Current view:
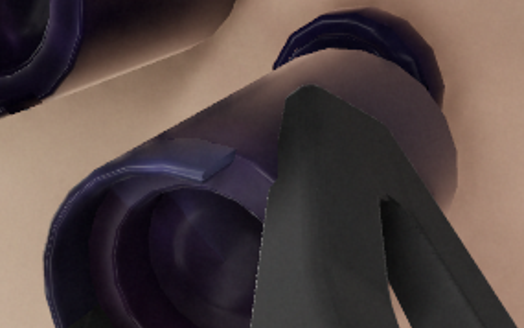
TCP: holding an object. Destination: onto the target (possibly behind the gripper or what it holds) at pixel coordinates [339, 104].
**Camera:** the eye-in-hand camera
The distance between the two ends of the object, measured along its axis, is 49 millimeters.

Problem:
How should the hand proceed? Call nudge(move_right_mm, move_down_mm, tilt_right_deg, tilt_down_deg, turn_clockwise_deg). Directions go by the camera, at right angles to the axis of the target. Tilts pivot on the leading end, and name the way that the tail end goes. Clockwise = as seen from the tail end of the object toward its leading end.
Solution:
nudge(-5.9, -4.6, 0, -2, 0)
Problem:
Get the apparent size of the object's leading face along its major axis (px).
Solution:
227 px
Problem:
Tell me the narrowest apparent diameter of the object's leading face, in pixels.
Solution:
199 px
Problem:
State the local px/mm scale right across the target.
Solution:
6.5
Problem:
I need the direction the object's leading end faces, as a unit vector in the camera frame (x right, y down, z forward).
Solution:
[0.31, -0.32, 0.89]
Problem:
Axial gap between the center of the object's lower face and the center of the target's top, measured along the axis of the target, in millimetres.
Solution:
10 mm
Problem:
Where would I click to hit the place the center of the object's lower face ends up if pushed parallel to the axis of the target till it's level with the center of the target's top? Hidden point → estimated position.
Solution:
[378, 139]
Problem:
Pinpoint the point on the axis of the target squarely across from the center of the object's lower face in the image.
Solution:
[310, 122]
